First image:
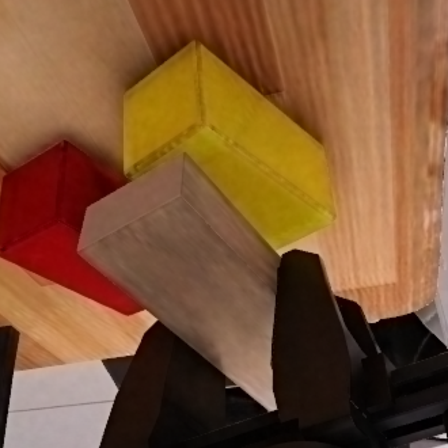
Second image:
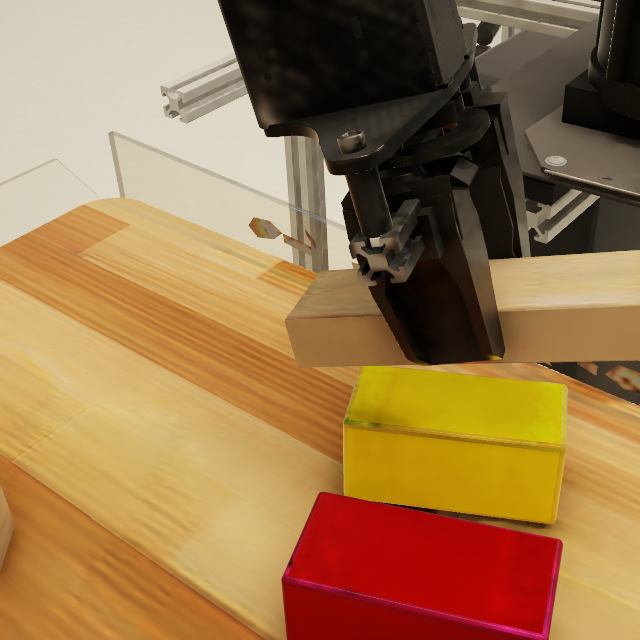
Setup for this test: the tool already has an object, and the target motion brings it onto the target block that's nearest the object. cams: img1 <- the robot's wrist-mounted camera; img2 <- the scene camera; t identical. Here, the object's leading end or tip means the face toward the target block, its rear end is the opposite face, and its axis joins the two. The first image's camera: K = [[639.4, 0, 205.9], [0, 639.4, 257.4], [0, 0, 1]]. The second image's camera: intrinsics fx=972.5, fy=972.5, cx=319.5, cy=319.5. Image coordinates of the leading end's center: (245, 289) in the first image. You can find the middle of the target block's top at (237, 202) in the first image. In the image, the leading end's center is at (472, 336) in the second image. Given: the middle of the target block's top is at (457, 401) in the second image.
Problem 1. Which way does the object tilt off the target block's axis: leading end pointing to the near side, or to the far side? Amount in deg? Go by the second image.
near side, 7.1°
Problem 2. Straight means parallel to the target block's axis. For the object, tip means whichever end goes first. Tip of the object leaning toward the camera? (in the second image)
Yes
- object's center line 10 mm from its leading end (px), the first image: (245, 320)
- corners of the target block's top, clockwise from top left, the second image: (360, 360), (568, 381), (567, 449), (341, 423)
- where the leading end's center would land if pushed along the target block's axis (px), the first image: (238, 210)
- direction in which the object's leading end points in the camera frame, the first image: [0.02, -0.72, 0.69]
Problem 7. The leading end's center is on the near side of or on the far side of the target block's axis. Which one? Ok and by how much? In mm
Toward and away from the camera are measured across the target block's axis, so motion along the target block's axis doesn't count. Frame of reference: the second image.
near side, 2.6 mm
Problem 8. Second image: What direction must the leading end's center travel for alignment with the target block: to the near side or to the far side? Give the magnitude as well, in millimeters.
far side, 2.6 mm
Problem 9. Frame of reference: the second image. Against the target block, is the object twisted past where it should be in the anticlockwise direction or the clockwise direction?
clockwise
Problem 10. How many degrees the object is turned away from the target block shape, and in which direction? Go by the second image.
6.4° clockwise
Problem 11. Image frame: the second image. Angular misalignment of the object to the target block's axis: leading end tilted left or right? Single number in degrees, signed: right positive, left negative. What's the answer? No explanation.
12.1
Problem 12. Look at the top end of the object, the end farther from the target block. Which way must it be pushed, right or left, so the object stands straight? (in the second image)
Right
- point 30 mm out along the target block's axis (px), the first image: (245, 300)
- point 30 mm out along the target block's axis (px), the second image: (461, 313)
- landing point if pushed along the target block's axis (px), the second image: (468, 408)
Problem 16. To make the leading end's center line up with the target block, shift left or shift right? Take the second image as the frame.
left
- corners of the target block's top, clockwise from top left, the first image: (120, 177), (202, 124), (340, 223), (263, 259)
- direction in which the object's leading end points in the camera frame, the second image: [0.23, 0.87, 0.44]
